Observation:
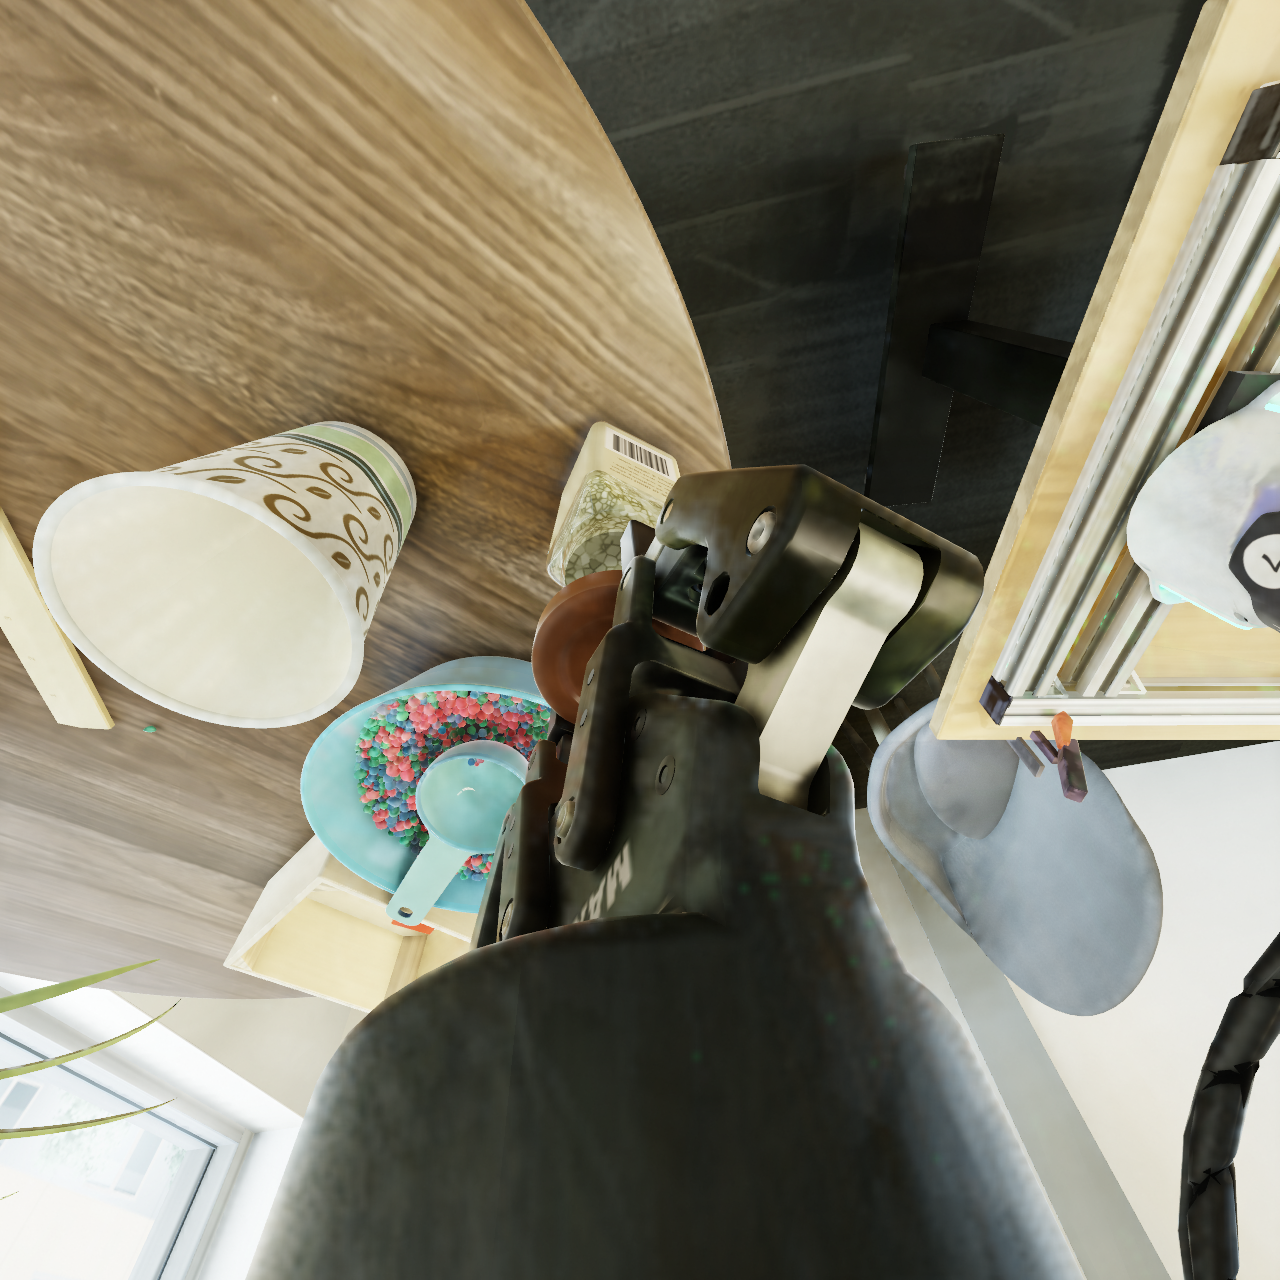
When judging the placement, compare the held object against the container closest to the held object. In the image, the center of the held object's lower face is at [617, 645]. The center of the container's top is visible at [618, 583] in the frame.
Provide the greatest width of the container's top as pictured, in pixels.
115
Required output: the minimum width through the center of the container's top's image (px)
102
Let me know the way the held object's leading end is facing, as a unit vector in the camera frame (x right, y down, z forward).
[-0.06, -0.50, 0.87]
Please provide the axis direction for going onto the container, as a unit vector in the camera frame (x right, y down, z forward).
[-0.03, -0.56, 0.83]
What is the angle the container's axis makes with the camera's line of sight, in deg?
29
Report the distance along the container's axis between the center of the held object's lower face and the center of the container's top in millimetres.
31 mm
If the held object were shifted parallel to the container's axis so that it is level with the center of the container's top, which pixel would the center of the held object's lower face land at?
[617, 589]
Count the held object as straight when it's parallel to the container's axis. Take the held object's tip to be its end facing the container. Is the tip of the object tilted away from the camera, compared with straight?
Yes
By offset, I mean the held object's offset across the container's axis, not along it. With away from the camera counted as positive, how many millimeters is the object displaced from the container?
2 mm
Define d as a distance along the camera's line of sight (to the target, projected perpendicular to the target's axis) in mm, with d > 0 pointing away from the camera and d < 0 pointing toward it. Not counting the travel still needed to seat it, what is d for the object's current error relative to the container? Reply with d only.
2
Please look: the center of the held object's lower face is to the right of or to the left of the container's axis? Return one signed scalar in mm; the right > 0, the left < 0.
0
